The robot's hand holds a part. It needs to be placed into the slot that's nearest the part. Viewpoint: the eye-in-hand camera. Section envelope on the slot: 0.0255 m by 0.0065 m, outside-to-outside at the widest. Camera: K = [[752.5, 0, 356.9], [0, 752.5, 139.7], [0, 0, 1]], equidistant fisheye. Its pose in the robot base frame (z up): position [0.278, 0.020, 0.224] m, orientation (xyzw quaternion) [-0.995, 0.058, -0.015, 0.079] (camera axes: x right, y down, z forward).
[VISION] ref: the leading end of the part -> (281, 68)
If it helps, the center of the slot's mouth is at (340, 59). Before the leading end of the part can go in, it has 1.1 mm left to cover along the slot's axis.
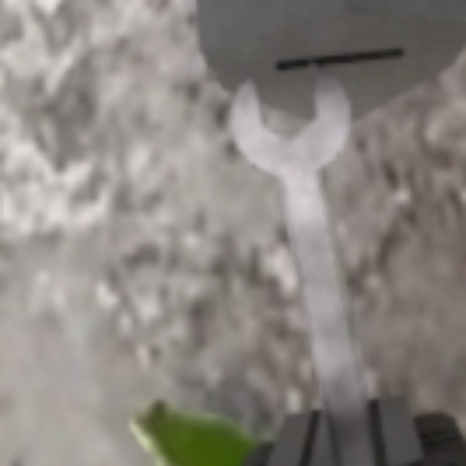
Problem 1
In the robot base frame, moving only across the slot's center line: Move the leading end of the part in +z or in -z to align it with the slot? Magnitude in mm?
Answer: Hard to tell from this view: somewhere between 12.0 mm -z and 0.0 mm. A closer look or another angle would help.

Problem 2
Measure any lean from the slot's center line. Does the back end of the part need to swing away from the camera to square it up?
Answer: Yes

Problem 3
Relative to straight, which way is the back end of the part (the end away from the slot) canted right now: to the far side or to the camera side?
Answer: Camera side

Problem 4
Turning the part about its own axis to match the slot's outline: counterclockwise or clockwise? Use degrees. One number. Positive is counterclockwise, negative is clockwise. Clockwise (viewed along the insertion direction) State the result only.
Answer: -3.4

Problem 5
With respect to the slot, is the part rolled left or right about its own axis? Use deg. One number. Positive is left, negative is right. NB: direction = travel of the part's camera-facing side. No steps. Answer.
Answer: 3.4

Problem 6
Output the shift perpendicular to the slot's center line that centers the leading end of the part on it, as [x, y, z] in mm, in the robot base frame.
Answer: [11.5, 0.0, -2.1]

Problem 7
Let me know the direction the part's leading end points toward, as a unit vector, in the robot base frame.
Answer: [-0.08, 1.00, -0.05]

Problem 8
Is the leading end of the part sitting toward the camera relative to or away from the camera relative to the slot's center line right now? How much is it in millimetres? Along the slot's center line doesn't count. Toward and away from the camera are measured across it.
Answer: Hard to tell from this view: probably between 10.0 mm toward and 1.0 mm away. I'd look again from closer, or from another side.

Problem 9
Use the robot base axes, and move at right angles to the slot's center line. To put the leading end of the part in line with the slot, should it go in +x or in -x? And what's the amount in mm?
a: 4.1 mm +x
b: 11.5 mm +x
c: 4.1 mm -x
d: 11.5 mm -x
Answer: b

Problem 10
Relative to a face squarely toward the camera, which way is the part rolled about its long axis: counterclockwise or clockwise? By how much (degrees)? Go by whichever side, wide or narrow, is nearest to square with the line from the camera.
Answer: counterclockwise, 4.3°

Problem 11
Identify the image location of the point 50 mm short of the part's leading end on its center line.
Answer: (331, 329)

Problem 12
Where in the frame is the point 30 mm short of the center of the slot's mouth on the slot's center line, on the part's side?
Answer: (358, 212)

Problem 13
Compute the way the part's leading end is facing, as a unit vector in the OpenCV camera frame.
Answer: [-0.20, -0.96, 0.20]

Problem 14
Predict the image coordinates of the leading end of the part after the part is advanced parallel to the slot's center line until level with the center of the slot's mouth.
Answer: (280, 63)
